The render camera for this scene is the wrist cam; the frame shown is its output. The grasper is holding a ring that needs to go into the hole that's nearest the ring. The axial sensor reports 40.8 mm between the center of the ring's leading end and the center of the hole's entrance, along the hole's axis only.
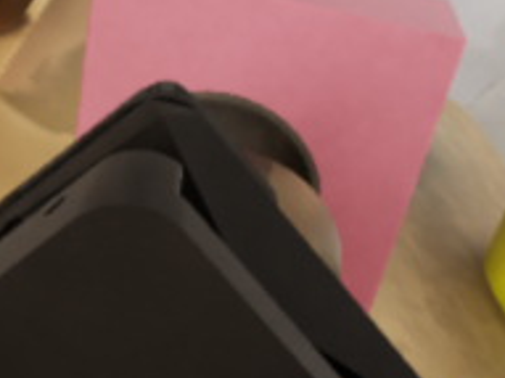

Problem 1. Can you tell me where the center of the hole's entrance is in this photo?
(213, 190)
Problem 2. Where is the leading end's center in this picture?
(221, 252)
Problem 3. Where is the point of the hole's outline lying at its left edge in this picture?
(120, 158)
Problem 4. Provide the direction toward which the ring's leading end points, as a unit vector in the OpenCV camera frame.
[0.17, -0.40, 0.90]
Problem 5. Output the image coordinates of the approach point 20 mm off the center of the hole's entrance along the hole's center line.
(199, 226)
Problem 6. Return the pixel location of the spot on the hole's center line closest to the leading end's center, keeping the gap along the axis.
(182, 272)
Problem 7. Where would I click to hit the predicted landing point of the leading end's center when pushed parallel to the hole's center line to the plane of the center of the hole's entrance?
(245, 171)
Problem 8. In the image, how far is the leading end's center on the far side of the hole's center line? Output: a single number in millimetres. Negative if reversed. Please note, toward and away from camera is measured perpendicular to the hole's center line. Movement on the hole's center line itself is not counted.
-9.5
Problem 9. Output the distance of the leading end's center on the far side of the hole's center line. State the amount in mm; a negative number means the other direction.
-9.5
